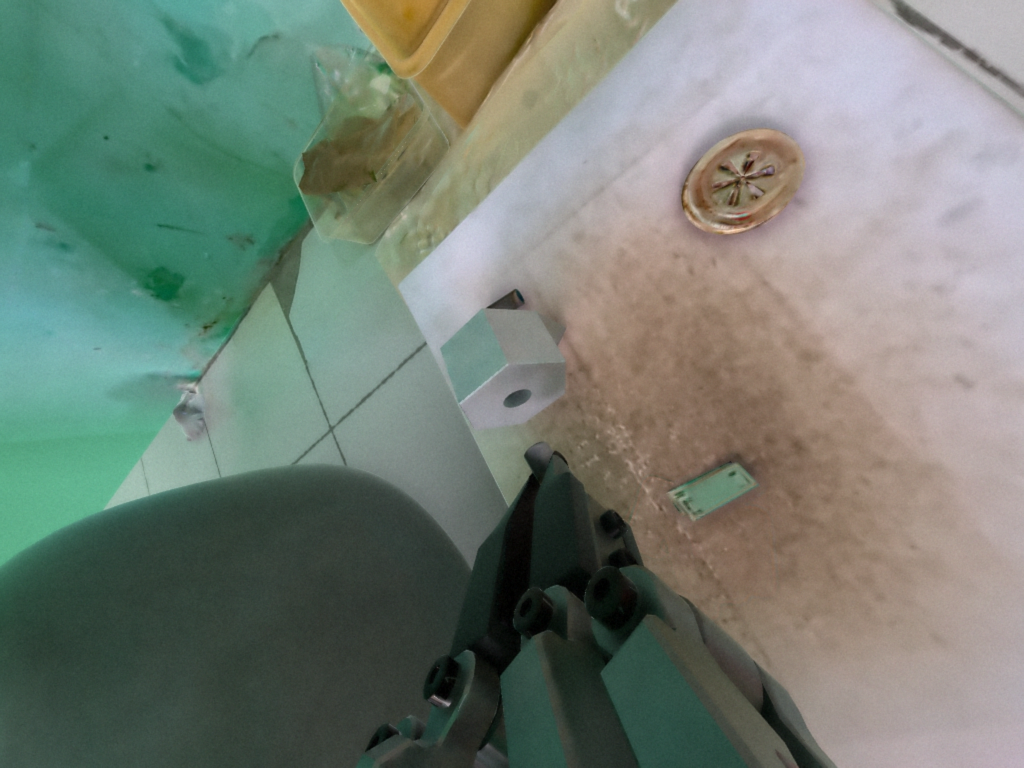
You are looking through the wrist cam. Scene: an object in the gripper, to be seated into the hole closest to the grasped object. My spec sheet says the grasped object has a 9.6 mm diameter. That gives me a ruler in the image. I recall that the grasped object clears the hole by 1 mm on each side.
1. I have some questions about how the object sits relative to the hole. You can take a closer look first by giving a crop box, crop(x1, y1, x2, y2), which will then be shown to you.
crop(470, 360, 610, 500)
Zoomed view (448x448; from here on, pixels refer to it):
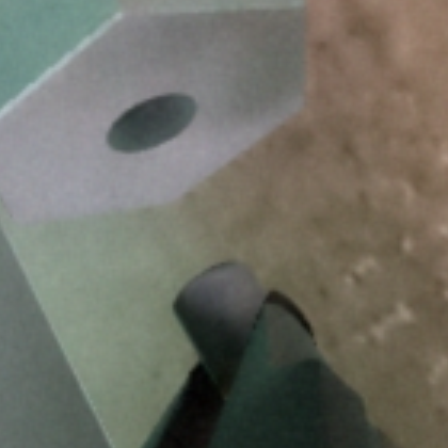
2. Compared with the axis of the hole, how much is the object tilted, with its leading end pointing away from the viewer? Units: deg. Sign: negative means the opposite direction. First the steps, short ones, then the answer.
If it were straight, the object would be seen about 71° from end-on
It's seen about 68° from end-on
Its rear end leans 71 - 68 = 3° toward the viewer, so its leading end points away from the viewer
So: +3
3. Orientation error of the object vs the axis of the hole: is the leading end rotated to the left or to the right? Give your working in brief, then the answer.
Leading end at [209, 287]
10 mm back along its center line: [259, 365]
If it were straight, that would be at [247, 373]
The difference has a component of 13.5 px to the right
At about 9.78 px/mm, that's 13.5 / 9.78 = 1.4 mm
Its rear end leans asin(1.4 / 10) = 8° that way, so its leading end points to the left
So: left
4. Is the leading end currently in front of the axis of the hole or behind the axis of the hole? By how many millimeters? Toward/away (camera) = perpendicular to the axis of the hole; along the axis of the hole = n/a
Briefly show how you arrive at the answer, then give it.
Leading end at [209, 287], hole at [152, 124]
Gap along the axis ≈ 20.7 mm
Pushed straight in, it lands at [139, 132]
Its miss has a component of 2.7 px away from the viewer
Scale that way ≈ 4.06 px/mm
Offset = 2.7 / 4.06 = 0.7 mm
So: behind, 0.7 mm
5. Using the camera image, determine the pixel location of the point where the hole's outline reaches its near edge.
[142, 101]
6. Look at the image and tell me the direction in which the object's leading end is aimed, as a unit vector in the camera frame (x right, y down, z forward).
[-0.47, -0.68, 0.56]
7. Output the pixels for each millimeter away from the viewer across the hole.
4.1
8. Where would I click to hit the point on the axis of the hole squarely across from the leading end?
[223, 278]
